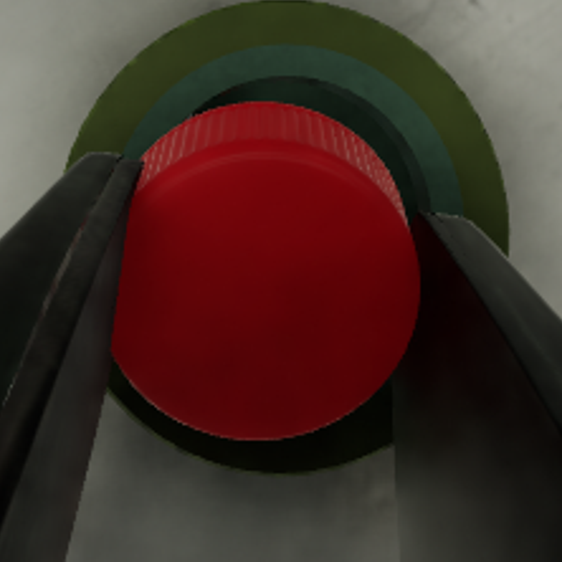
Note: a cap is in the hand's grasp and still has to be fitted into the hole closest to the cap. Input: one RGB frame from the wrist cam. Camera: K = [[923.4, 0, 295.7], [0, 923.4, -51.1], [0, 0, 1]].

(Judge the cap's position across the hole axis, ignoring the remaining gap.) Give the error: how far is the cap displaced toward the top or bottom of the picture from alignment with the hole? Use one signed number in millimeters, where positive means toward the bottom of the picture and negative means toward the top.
+1.7 mm

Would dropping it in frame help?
No

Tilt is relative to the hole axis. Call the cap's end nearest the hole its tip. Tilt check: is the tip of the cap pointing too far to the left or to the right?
right

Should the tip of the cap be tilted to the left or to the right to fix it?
The tip should be tilted to the left.

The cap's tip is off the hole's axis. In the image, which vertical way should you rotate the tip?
Down

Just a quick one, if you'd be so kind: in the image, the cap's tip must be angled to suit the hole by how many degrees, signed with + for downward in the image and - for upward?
+23°

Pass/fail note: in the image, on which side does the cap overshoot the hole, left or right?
Left

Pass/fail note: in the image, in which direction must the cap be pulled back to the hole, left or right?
Right

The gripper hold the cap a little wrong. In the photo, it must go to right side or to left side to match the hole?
Right side
